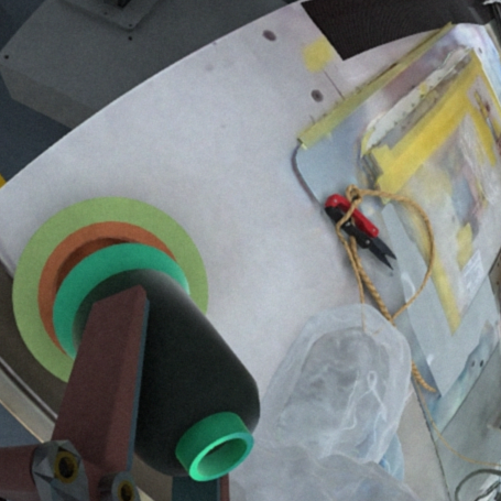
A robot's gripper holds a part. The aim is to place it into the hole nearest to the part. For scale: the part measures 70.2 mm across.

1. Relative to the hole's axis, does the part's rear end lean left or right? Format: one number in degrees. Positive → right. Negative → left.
11
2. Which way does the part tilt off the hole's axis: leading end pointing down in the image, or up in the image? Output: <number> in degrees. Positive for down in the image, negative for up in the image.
-21
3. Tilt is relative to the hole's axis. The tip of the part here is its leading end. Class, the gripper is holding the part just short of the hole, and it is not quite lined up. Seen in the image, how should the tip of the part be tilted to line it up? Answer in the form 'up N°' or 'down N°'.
down 21°
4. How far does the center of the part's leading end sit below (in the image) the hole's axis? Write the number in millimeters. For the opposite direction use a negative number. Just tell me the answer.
3.0
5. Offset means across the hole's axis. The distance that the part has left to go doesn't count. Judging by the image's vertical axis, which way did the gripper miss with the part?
Down
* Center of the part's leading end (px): [123, 311]
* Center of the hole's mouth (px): [112, 297]
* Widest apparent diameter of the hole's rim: 122 px
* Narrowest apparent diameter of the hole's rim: 119 px
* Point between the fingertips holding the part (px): [165, 342]
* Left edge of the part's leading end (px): [51, 320]
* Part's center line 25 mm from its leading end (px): [139, 339]
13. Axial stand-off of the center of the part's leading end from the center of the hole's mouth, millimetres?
Hard to tell from nearly end-on: probably 26 to 47 mm. A side view would help.
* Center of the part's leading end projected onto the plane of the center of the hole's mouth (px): [117, 302]
